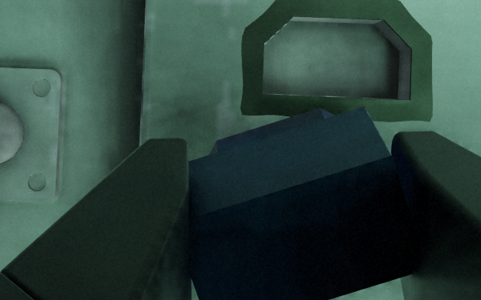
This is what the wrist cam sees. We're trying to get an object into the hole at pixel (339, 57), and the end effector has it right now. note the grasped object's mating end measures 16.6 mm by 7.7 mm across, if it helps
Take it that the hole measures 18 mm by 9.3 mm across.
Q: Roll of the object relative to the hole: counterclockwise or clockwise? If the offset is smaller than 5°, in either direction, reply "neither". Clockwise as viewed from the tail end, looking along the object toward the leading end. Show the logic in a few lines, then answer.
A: Across its leading end, its midline runs from [210, 175] to [346, 133]
Matched to the hole, that would run from [207, 150] to [349, 158]
So it's rolled about 22° counterclockwise
Answer: counterclockwise
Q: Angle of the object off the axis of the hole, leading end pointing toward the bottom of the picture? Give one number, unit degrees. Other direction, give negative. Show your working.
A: Leading end at [278, 154]
20 mm back along its center line: [293, 219]
If it were straight, that would be at [283, 168]
The difference has a component of 51.5 px toward the bottom of the picture
At about 10.28 px/mm, that's 51.5 / 10.28 = 5.0 mm
Its tail end leans asin(5.0 / 20) = 14° that way, so its leading end points toward the top of the picture
Answer: -14
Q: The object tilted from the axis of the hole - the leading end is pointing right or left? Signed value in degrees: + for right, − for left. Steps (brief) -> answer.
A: Leading end at [278, 154]
20 mm back along its center line: [293, 219]
If it were straight, that would be at [283, 168]
The difference has a component of 10.3 px right
At about 10.23 px/mm, that's 10.3 / 10.23 = 1.0 mm
Its tail end leans asin(1.0 / 20) = 3° that way, so its leading end points left
Answer: -3
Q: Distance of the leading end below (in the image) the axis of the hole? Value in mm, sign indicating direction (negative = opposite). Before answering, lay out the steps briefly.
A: Leading end at [278, 154], hole at [339, 57]
Gap along the axis ≈ 9.3 mm
Pushed straight in, it lands at [276, 149]
Its miss has a component of 92.0 px toward the bottom of the picture
Scale that way ≈ 8.03 px/mm
Offset = 92.0 / 8.03 = 11.5 mm
Answer: 11.5
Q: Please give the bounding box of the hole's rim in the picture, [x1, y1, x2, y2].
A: [264, 17, 411, 98]
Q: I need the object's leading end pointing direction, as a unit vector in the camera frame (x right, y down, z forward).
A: [-0.02, -0.20, 0.98]
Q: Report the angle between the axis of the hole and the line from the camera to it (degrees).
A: 5°
